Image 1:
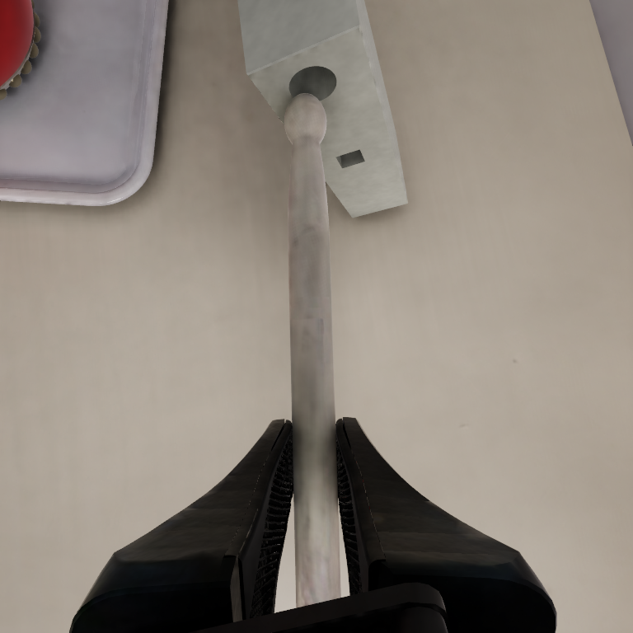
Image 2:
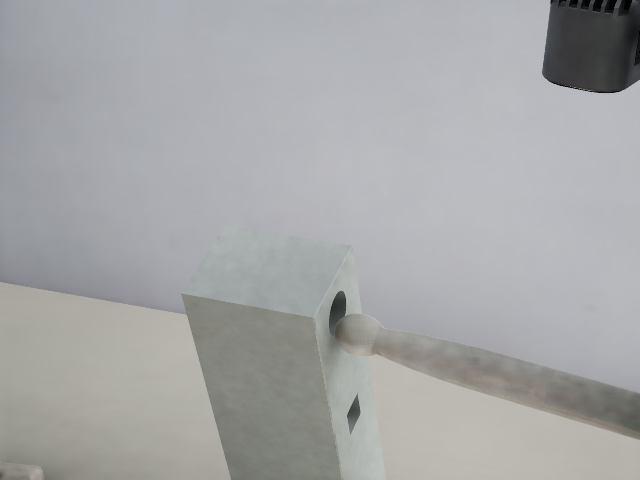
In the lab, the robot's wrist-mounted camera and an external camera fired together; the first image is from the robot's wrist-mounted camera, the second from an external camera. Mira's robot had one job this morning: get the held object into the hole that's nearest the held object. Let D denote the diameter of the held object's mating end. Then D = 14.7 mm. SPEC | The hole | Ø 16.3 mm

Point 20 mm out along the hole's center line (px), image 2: [392, 323]
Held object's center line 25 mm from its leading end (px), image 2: [401, 347]
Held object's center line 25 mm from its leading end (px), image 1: [306, 165]
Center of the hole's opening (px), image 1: [312, 85]
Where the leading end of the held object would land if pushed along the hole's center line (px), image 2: [334, 327]
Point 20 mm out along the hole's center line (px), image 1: [320, 139]
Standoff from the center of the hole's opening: 0.05 cm

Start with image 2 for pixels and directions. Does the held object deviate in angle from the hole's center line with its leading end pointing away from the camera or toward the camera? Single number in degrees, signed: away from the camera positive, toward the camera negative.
4

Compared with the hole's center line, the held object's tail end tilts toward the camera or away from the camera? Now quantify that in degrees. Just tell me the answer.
Toward, 4°

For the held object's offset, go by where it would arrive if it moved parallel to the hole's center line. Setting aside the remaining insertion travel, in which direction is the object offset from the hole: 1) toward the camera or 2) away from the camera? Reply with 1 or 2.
1

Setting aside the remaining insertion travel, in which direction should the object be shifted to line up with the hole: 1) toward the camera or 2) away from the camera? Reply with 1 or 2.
2
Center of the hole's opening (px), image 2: [337, 313]
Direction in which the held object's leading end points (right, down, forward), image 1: [-0.03, -1.00, 0.08]

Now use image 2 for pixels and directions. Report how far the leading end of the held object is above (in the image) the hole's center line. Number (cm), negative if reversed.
-0.50

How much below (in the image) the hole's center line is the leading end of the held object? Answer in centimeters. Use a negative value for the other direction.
0.50
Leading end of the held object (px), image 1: [304, 96]

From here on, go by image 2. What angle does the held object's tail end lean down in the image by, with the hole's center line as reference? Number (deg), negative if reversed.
5

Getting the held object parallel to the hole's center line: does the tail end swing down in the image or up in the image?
Up
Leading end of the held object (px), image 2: [335, 328]
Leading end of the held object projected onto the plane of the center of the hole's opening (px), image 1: [304, 95]

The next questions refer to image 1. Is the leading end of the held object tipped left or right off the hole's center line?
Right

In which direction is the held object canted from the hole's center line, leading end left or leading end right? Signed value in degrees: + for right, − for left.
6
